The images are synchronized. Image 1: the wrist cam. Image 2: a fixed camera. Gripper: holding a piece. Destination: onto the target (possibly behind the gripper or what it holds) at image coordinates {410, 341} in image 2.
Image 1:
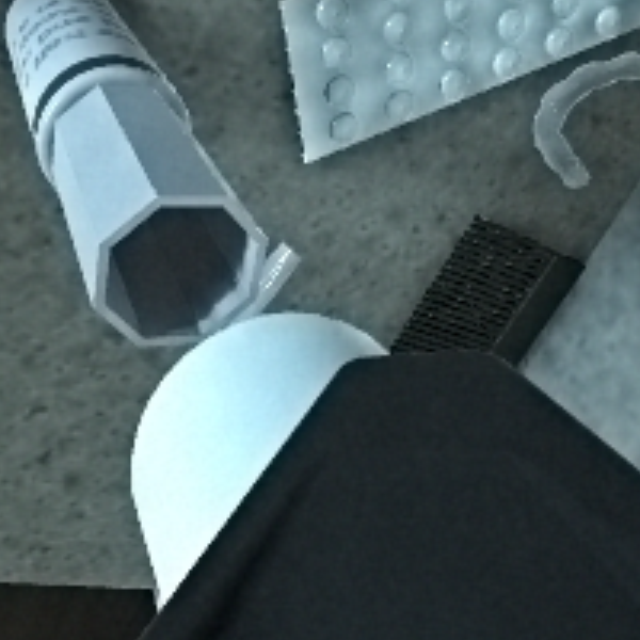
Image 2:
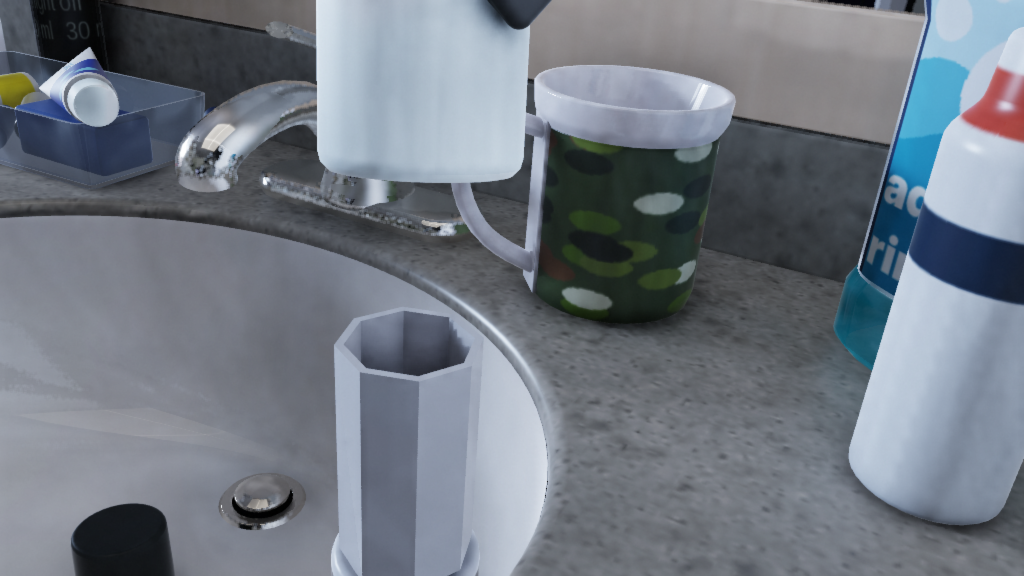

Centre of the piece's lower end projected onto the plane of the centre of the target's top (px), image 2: (417, 348)
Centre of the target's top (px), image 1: (182, 273)
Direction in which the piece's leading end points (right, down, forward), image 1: [-0.32, -0.25, 0.92]
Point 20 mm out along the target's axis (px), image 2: (412, 229)
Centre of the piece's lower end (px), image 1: (270, 439)

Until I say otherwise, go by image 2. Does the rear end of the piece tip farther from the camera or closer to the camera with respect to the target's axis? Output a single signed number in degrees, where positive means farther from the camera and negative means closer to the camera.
12.7

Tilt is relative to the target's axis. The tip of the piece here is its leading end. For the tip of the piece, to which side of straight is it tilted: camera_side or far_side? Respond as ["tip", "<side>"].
["tip", "camera_side"]

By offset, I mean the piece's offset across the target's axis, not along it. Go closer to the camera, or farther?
Farther.

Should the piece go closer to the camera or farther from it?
Farther
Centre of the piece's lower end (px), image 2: (421, 172)
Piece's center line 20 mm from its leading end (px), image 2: (424, 31)
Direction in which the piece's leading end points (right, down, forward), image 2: [-0.05, 0.97, 0.23]
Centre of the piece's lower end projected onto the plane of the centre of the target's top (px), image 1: (193, 286)
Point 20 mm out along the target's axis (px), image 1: (228, 365)
